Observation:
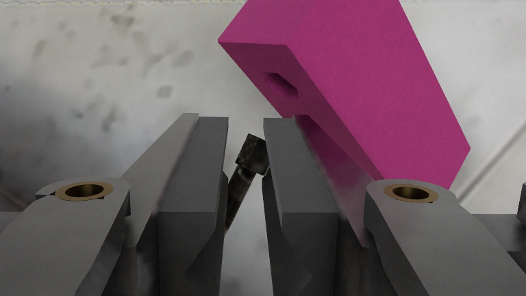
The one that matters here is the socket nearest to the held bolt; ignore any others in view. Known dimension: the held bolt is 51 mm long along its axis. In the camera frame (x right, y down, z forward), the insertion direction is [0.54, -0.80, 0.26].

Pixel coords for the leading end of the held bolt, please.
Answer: (264, 139)

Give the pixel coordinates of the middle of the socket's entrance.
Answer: (281, 86)

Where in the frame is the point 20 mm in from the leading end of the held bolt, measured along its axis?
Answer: (231, 209)

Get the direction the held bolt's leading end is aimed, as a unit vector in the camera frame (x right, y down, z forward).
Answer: [0.43, -0.90, 0.01]

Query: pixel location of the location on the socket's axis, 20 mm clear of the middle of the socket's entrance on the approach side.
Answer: (240, 144)

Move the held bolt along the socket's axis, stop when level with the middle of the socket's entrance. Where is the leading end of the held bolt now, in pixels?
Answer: (296, 91)

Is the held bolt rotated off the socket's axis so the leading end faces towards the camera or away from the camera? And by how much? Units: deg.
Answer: towards, 14°

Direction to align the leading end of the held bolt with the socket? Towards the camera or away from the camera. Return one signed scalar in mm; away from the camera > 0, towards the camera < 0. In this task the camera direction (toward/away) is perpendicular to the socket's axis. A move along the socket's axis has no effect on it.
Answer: 3.1

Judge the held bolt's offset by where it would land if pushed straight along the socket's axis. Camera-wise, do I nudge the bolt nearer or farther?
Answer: farther

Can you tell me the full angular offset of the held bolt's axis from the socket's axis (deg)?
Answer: 17°
